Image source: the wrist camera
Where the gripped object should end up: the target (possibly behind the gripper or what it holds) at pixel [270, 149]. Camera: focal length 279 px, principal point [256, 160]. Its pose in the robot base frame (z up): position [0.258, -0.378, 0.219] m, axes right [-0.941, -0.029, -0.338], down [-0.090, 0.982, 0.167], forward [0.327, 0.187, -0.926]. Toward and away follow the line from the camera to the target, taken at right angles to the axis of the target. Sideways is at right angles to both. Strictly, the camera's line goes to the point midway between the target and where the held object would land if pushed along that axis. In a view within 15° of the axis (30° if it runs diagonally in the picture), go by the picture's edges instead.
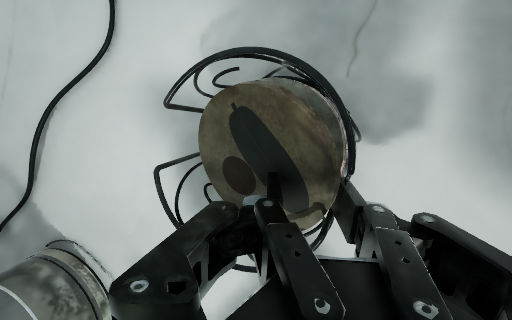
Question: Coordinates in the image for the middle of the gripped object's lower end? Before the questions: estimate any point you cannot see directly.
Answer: [264, 159]
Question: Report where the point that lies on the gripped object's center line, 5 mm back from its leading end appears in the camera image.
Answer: [260, 162]
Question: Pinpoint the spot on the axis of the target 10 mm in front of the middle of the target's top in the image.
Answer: [266, 151]
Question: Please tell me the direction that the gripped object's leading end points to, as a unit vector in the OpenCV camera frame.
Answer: [0.56, -0.40, 0.72]
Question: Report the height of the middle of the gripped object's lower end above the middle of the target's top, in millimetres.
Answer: 20.7 mm
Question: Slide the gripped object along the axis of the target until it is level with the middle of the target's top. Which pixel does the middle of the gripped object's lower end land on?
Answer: [273, 154]
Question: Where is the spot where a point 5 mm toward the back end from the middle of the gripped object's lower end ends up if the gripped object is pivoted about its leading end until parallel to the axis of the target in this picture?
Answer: [262, 160]
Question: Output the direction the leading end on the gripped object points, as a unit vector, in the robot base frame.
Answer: [-0.26, -0.28, -0.93]
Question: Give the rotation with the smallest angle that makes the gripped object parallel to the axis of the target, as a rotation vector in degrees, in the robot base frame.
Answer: [16, -15, 0]
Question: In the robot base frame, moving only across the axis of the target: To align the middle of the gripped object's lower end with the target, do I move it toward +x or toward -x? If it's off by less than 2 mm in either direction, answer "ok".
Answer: +x
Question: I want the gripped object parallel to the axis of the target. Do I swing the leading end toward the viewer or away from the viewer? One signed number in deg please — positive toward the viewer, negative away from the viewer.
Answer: -21.3
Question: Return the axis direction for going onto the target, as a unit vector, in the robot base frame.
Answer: [0.00, 0.00, -1.00]
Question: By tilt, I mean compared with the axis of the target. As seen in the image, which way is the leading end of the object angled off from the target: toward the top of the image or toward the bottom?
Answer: top
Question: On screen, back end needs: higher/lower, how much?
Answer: Higher, 6.4°
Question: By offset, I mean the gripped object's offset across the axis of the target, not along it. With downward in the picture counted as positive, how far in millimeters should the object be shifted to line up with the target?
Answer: -4.2 mm
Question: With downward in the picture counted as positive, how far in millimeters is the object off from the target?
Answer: +4.2 mm
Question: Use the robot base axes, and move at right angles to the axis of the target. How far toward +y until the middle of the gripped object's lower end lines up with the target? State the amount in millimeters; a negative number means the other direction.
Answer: -3.4
